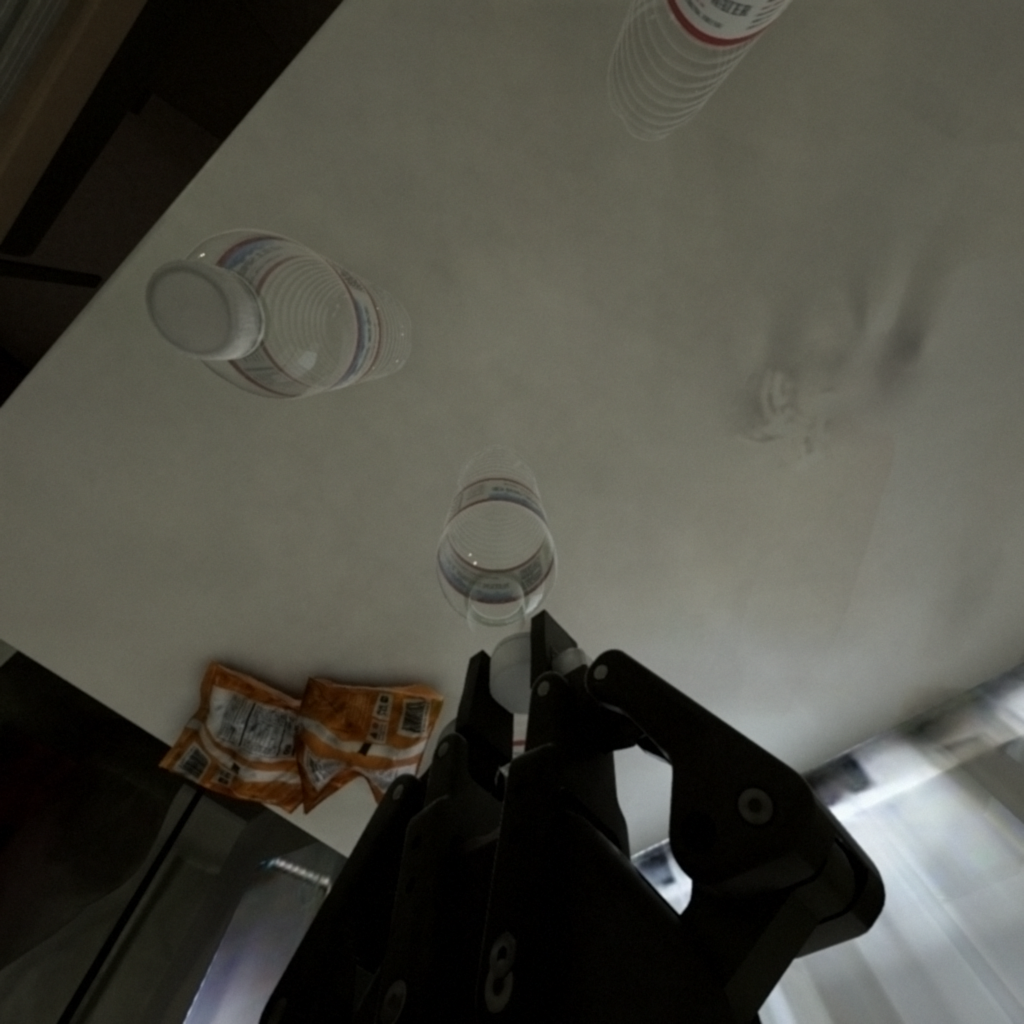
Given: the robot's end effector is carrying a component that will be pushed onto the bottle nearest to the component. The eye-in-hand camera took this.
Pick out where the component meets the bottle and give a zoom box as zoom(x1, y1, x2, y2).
zoom(430, 540, 610, 720)
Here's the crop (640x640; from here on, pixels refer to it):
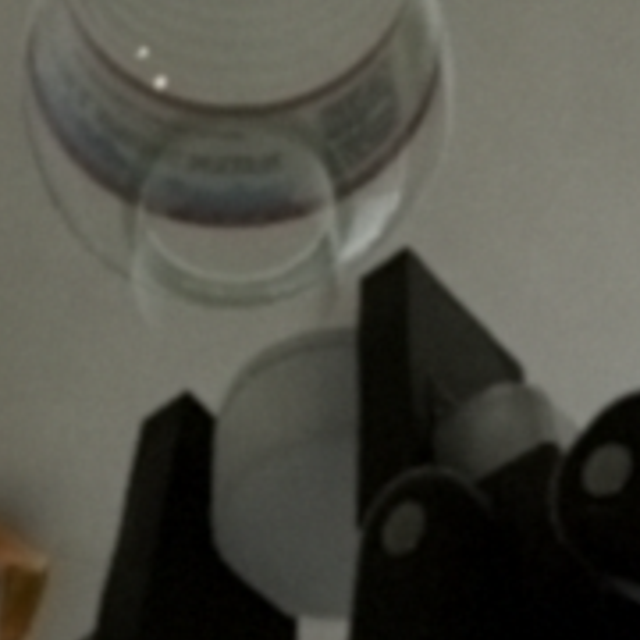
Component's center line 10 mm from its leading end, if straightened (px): [346, 493]
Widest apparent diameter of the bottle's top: 235 px
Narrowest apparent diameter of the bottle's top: 201 px
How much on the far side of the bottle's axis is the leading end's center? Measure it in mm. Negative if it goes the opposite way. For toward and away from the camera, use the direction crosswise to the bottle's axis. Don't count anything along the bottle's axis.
12.2
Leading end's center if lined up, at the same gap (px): [236, 343]
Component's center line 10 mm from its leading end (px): [343, 495]
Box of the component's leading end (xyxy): [216, 327, 465, 522]
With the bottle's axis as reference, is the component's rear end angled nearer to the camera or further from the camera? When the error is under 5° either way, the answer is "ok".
ok
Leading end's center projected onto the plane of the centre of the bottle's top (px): [328, 289]
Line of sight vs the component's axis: 43°
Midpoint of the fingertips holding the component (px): [324, 386]
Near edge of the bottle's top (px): [230, 108]
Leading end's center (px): [340, 428]
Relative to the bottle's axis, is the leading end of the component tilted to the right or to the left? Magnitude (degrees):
2° right
